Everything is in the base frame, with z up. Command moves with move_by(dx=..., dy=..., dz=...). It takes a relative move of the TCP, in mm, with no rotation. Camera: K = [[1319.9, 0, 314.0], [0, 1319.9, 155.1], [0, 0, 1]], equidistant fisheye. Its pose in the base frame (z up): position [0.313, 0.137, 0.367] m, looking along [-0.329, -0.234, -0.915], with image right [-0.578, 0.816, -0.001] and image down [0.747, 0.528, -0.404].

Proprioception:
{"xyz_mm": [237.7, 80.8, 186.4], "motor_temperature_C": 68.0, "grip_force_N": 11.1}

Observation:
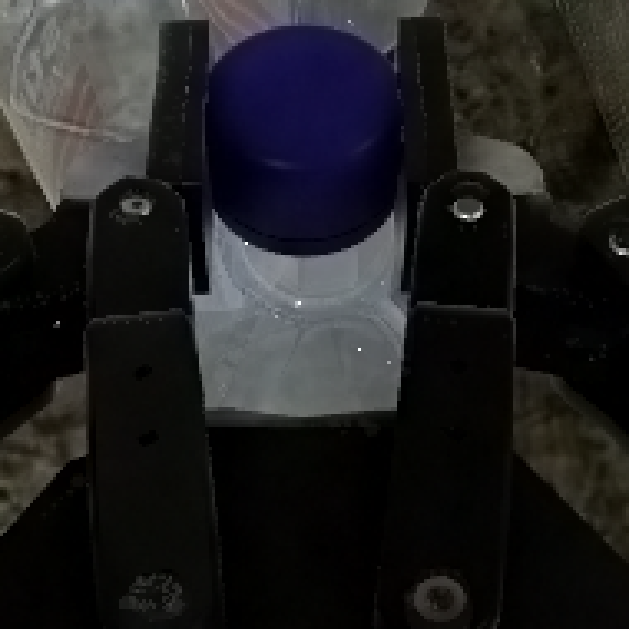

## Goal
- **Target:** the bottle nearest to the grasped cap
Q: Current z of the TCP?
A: 186.4 mm
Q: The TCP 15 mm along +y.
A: move_by(dx=0.0, dy=15.0, dz=0.0)
